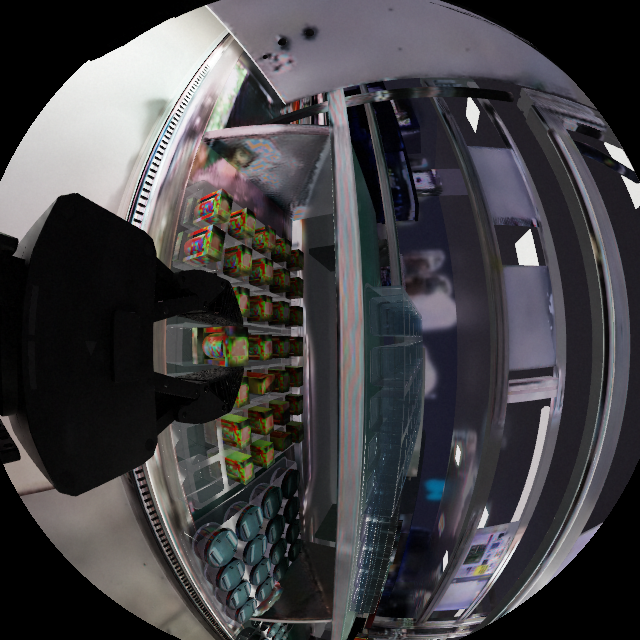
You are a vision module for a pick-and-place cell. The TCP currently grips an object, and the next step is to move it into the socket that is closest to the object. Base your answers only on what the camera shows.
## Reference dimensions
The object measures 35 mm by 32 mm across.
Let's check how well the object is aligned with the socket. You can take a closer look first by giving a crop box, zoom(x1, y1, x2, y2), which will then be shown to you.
zoom(150, 280, 280, 410)
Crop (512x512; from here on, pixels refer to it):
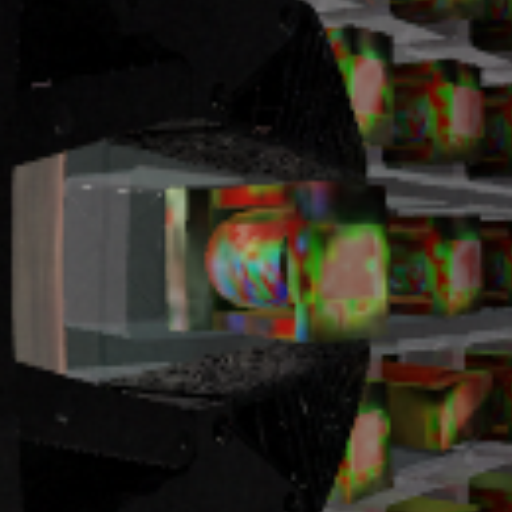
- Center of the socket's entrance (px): (192, 256)
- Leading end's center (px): (218, 258)
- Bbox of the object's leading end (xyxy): [164, 202, 270, 314]
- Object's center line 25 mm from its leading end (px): (275, 259)
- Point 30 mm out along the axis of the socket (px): (278, 259)
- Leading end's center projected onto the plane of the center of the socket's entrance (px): (206, 257)
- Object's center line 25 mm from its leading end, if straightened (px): (291, 260)

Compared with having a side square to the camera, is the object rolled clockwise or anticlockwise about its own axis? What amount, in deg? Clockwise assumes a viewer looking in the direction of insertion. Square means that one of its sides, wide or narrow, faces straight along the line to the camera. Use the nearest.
Anticlockwise, 2°

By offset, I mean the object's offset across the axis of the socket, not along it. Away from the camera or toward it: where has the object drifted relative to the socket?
Away from it

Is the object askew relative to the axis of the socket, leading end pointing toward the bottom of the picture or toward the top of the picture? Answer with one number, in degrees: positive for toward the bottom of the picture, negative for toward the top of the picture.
0

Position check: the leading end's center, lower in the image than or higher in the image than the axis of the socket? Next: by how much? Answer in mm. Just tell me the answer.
Lower, 0.2 mm

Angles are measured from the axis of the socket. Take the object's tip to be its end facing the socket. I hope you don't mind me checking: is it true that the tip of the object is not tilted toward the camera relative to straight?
Yes
